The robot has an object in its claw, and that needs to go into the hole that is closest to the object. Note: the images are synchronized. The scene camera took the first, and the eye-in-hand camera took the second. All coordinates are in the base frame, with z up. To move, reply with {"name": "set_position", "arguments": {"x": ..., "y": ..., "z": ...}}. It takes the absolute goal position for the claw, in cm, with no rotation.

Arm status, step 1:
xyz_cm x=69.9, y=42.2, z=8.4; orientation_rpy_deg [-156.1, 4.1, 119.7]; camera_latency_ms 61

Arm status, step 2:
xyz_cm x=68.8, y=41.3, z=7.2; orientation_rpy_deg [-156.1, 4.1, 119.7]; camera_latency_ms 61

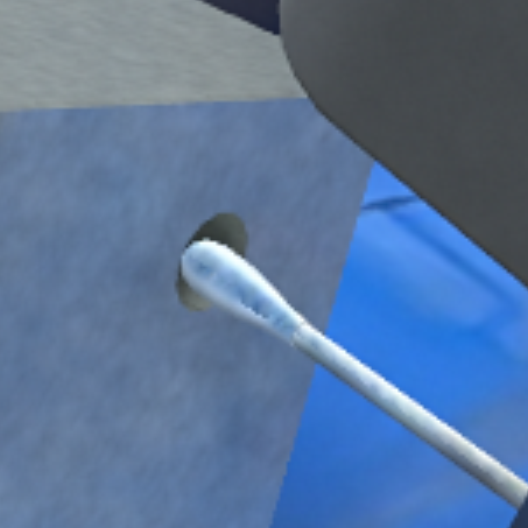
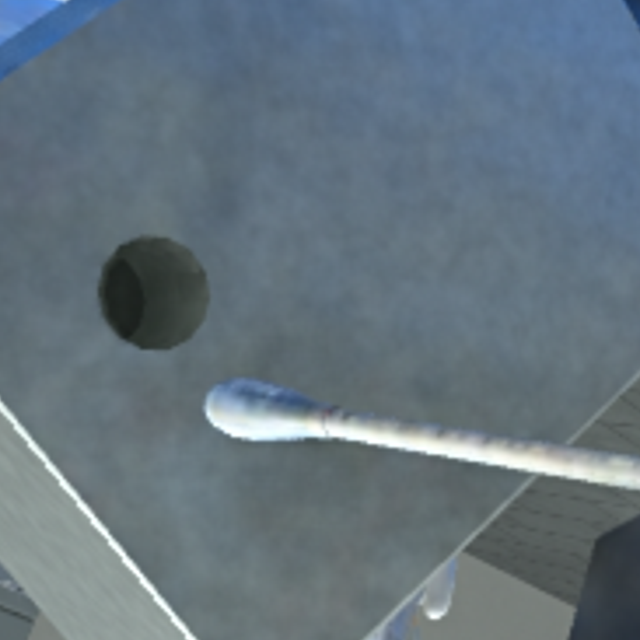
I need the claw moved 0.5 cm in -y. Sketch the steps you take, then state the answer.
Now at x=68.8, y=41.3, z=7.2
Move by x=0.0, y=-0.5, z=0.0
x: 68.8 + 0.0 = 68.8
y: 41.3 - 0.5 = 40.8
z: 7.2 + 0.0 = 7.2
=> {"name": "set_position", "arguments": {"x": 68.8, "y": 40.8, "z": 7.2}}

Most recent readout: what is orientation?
[-156.1, 4.1, 119.7]
